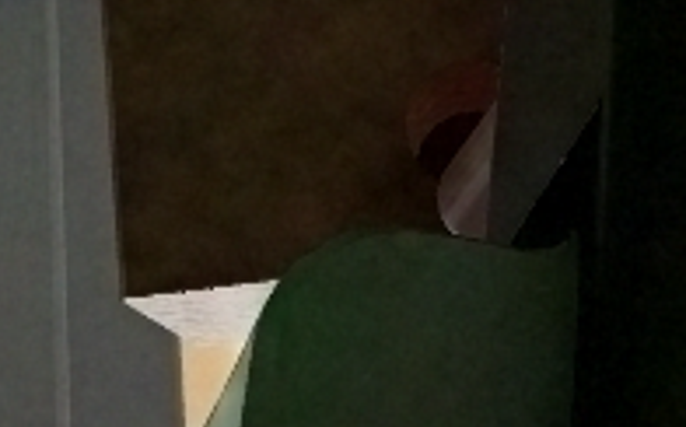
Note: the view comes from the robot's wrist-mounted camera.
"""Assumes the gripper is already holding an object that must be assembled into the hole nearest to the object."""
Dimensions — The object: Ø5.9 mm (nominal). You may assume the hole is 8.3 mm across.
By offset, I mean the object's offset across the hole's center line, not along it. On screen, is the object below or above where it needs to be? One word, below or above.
below
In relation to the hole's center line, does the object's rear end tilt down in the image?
No
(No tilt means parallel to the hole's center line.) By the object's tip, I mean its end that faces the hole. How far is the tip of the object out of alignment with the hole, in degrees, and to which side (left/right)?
16 degrees, left
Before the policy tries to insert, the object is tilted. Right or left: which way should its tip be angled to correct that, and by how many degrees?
Right, 16 degrees
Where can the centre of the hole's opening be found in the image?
(472, 124)
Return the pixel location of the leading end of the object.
(475, 209)
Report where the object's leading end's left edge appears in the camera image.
(430, 204)
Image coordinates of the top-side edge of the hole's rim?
(472, 58)
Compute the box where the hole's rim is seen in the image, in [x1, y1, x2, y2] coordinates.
[406, 58, 538, 191]
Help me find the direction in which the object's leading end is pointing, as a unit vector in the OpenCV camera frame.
[-0.28, 0.54, 0.79]
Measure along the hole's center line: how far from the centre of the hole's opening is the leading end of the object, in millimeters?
Hard to tell from nearly end-on: roughly 0 to 10 mm. A look from the side would settle it.
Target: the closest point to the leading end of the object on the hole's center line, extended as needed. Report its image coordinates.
(472, 121)
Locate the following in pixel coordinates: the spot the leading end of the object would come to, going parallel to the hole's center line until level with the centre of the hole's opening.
(475, 212)
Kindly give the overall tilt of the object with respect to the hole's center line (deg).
22
